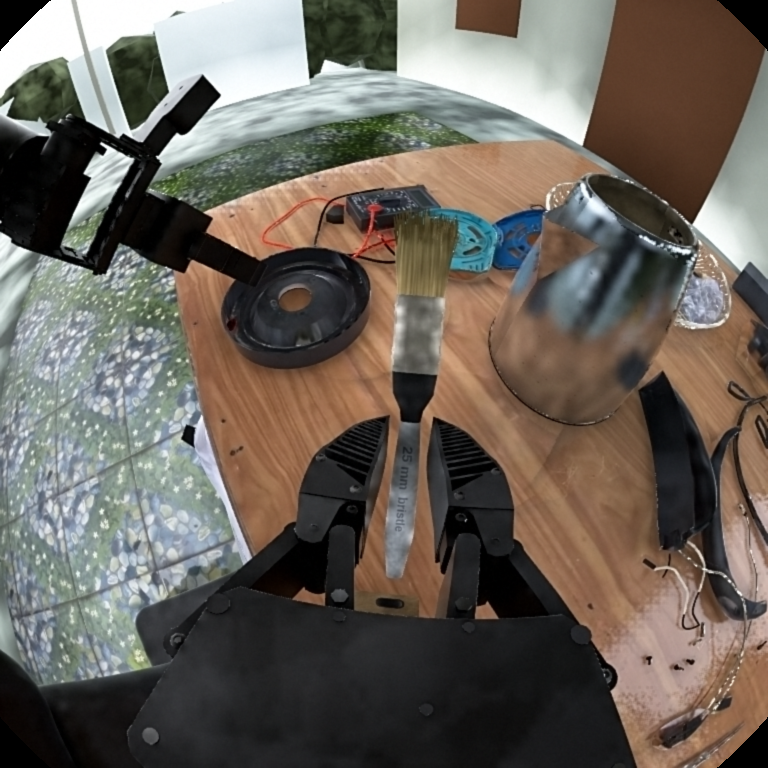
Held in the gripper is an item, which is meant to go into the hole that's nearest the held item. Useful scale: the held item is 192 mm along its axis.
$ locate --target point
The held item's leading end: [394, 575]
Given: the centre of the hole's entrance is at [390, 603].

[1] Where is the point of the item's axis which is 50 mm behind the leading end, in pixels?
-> [402, 502]

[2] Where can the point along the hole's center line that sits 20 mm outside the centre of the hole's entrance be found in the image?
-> [393, 575]

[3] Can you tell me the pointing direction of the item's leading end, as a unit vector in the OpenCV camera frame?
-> [-0.07, 0.98, 0.19]

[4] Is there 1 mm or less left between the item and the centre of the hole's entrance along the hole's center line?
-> no

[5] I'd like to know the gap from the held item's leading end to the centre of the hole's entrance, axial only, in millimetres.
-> 20.3 mm

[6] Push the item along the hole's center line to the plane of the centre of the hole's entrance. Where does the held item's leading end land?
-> [390, 602]

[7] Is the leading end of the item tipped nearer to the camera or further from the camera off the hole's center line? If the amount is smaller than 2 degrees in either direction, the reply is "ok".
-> further

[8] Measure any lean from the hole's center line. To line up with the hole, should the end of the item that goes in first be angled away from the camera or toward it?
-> toward
